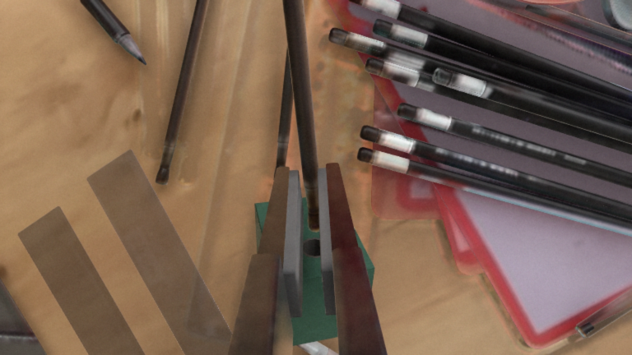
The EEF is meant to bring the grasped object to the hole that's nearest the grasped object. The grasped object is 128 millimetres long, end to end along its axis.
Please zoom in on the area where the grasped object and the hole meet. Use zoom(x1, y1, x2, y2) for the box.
zoom(260, 160, 380, 280)
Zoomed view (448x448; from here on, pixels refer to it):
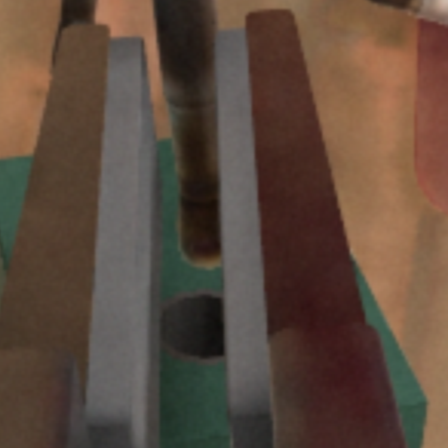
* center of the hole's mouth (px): (205, 325)
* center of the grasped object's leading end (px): (209, 248)
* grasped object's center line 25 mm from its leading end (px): (188, 35)
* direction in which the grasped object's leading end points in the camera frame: [0.08, 0.83, 0.55]
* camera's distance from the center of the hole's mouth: 16.6 cm
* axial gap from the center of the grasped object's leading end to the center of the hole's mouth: 9 mm
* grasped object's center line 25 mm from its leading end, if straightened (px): (219, 31)
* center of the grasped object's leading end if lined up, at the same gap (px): (208, 258)
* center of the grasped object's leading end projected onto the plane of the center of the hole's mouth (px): (206, 315)

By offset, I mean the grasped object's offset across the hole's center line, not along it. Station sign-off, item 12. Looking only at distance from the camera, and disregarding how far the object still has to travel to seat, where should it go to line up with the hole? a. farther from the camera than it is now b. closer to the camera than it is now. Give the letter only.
b

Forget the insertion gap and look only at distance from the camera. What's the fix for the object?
Move it toward the camera.

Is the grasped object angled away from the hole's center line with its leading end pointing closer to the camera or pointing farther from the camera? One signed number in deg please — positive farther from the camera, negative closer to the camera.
1.5

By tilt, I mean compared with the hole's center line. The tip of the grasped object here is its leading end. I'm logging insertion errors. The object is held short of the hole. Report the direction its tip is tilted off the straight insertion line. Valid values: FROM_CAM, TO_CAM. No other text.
FROM_CAM

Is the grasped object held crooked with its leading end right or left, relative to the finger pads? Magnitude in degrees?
left, 0.2°

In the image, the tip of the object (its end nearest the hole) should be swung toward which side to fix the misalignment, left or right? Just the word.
left

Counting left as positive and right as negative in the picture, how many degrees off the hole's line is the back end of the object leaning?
6.4°
